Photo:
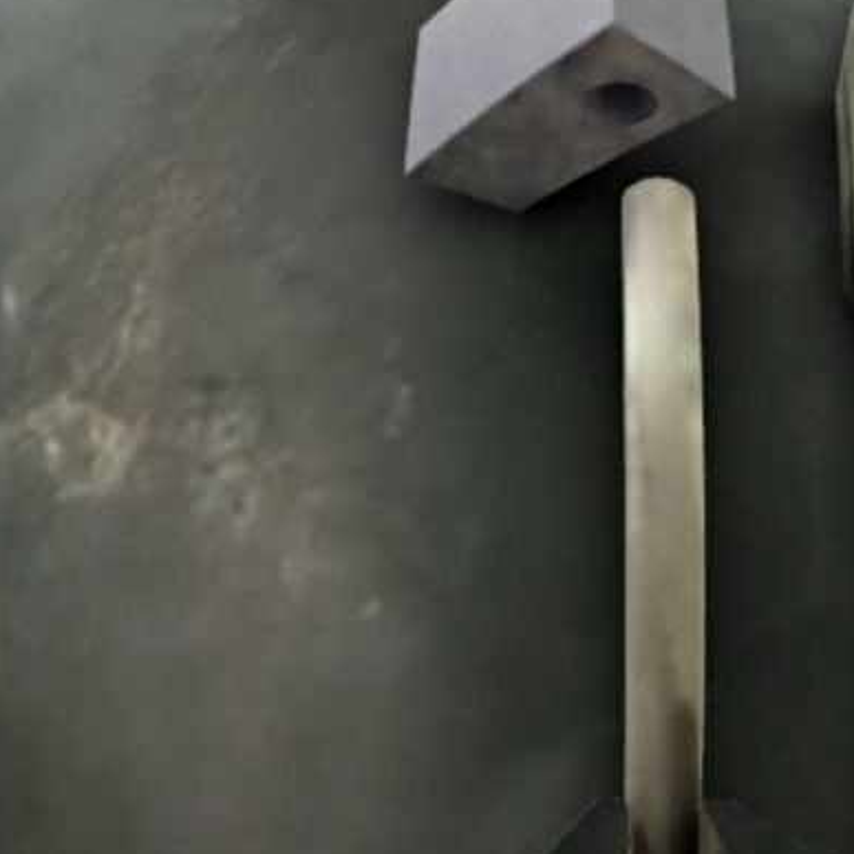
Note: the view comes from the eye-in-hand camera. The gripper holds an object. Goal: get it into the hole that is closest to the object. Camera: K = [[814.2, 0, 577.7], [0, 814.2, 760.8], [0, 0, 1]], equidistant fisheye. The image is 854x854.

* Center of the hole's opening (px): (619, 104)
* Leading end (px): (657, 191)
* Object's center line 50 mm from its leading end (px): (664, 521)
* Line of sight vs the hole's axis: 52°
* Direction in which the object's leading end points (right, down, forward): [0.00, -0.99, -0.15]
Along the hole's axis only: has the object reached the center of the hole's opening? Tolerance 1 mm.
No
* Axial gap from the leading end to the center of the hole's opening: 0.0124 m
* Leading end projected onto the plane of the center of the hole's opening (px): (655, 126)
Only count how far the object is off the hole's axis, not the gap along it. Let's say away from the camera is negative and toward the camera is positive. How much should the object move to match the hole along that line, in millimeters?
+5.9 mm
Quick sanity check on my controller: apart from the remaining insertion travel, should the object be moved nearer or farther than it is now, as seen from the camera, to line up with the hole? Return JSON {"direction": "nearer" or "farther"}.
{"direction": "nearer"}
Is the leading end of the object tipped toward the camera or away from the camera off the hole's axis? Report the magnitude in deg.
0°
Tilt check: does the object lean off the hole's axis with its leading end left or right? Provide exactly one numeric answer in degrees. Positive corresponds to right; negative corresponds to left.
0
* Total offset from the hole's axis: 0.0078 m
